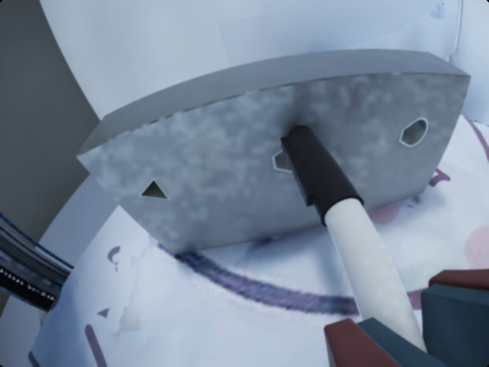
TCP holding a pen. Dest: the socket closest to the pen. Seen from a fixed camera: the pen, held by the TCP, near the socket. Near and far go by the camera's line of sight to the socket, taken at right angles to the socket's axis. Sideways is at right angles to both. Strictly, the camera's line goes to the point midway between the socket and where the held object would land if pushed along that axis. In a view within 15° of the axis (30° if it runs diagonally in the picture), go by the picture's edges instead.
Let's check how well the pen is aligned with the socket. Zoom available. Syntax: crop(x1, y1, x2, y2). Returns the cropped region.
crop(170, 90, 370, 290)
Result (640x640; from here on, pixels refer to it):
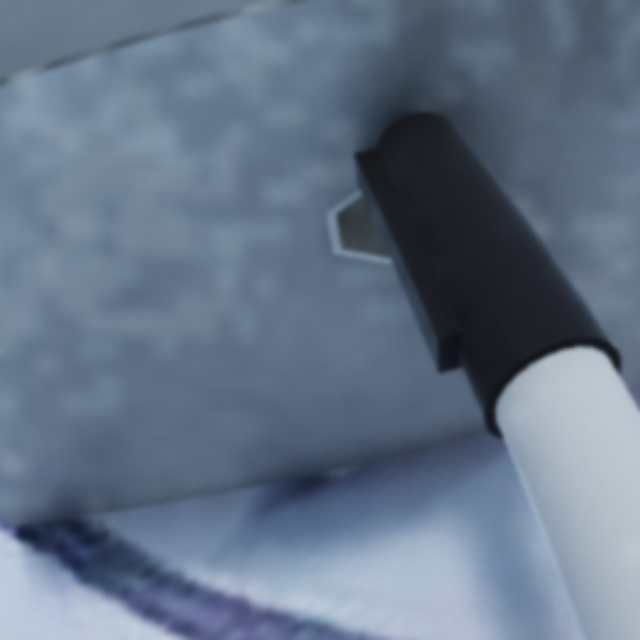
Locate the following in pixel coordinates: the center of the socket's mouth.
x=406, y=216
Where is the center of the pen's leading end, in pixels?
x=407, y=152
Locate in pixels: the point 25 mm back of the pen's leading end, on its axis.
x=497, y=310
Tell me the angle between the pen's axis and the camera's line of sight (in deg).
34.7
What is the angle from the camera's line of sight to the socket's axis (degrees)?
44.2
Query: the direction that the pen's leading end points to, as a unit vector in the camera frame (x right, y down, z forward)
[-0.10, -0.66, 0.75]
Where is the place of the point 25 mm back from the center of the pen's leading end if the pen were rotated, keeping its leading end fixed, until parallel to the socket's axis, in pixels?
x=490, y=330
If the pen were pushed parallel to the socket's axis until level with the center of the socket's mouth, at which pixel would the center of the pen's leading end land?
x=402, y=142
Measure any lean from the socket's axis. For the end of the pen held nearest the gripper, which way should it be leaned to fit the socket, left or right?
left
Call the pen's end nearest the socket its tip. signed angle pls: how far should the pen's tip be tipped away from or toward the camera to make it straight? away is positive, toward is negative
-4.7°
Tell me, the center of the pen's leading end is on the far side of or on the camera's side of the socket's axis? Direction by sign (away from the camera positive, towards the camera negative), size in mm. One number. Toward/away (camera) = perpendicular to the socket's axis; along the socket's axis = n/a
-10.5
